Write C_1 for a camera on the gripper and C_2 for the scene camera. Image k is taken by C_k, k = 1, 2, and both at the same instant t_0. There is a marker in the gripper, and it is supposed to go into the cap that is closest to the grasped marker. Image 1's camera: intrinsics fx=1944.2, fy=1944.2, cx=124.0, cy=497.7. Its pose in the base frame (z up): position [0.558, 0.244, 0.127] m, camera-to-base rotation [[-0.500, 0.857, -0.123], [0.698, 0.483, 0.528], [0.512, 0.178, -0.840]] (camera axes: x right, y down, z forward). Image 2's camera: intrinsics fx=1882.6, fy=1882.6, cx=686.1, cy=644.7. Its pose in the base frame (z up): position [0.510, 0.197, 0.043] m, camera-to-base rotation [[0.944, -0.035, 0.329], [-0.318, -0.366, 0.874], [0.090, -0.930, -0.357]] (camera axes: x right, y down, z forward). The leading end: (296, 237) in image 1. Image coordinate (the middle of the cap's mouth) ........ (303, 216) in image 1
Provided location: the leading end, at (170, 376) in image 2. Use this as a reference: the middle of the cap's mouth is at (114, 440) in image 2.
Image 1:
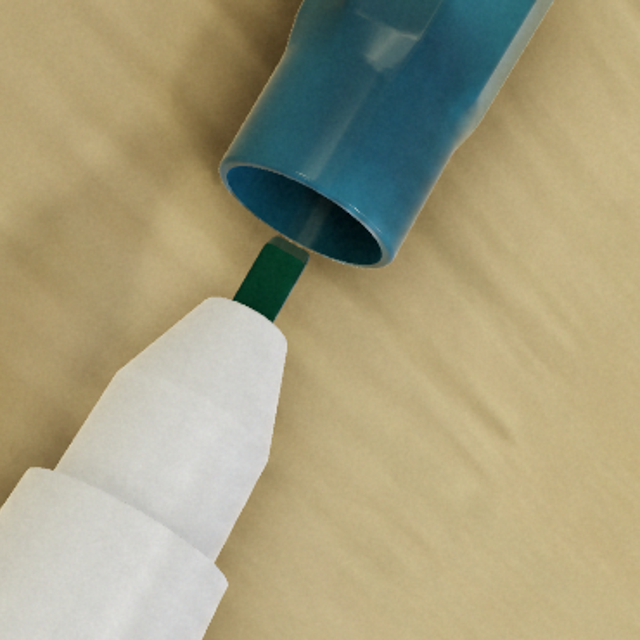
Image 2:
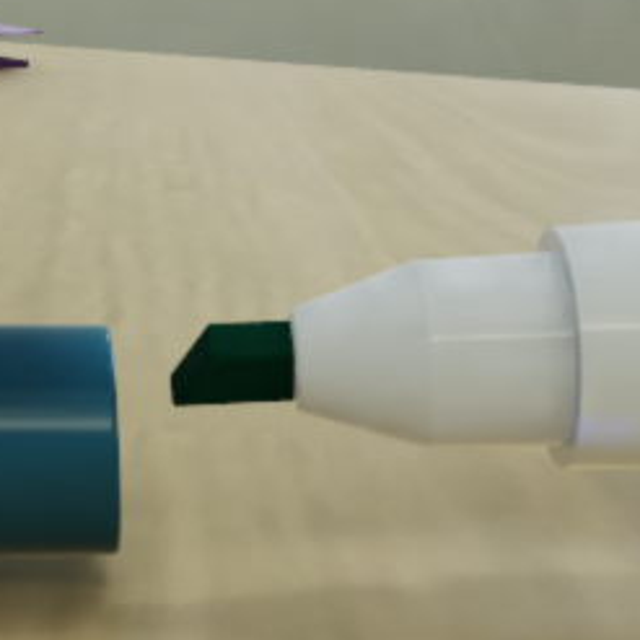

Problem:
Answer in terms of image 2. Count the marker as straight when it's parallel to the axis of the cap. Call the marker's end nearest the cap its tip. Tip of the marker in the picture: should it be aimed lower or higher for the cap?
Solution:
higher

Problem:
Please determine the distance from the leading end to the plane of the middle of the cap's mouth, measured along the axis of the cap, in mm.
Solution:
3.4 mm

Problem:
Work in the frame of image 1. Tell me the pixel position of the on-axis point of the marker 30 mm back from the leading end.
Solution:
(85, 601)

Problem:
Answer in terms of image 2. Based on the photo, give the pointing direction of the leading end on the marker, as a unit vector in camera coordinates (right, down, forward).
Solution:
[-0.96, 0.08, -0.26]

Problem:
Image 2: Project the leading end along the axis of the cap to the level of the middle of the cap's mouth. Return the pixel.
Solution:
(113, 376)

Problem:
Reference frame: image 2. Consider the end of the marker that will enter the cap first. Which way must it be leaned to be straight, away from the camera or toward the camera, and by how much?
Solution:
Toward the camera, 3°

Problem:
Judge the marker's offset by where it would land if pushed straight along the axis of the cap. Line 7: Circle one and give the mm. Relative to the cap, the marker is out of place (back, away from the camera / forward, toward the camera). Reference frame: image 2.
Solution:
Forward, toward the camera, 4.0 mm

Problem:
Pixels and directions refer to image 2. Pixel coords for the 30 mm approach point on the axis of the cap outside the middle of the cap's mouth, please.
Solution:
(563, 435)

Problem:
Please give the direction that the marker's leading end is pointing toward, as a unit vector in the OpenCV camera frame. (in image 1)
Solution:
[0.49, -0.85, 0.20]

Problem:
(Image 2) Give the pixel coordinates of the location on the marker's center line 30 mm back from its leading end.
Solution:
(633, 355)

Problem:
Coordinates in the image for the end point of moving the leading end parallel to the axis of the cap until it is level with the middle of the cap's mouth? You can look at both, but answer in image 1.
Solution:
(319, 197)

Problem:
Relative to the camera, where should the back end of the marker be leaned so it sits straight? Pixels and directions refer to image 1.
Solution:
Away from the camera

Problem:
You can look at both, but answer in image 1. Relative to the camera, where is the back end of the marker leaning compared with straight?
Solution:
Toward the camera
